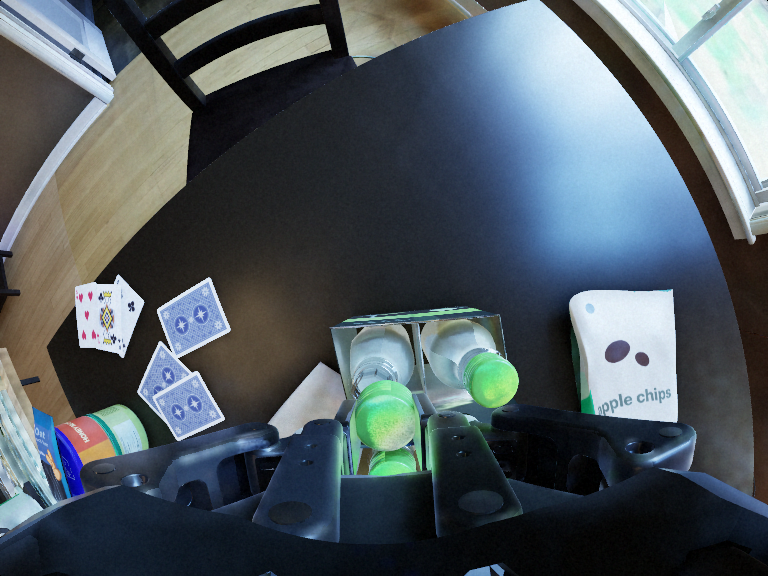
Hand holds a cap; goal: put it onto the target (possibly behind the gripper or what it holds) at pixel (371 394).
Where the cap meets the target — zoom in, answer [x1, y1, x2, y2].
[310, 340, 430, 460]
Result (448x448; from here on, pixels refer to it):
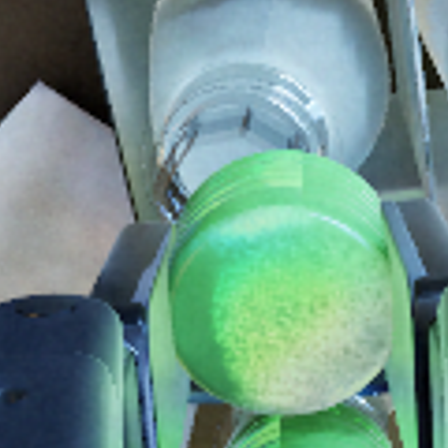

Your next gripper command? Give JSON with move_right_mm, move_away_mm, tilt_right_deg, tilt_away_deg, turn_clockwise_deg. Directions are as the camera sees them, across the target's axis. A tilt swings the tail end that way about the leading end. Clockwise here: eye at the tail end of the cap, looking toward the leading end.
{"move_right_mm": -7.4, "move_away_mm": 0.2, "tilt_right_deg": -1, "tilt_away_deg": -3, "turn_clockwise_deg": 0}
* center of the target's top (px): (230, 202)
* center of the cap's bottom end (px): (284, 252)
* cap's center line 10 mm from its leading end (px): (282, 287)
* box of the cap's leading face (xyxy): [173, 148, 395, 348]
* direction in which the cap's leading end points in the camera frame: [0.02, -0.04, 1.00]
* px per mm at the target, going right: 7.8
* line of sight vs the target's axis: 18°
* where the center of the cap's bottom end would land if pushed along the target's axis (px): (287, 210)
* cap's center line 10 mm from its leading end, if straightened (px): (281, 282)
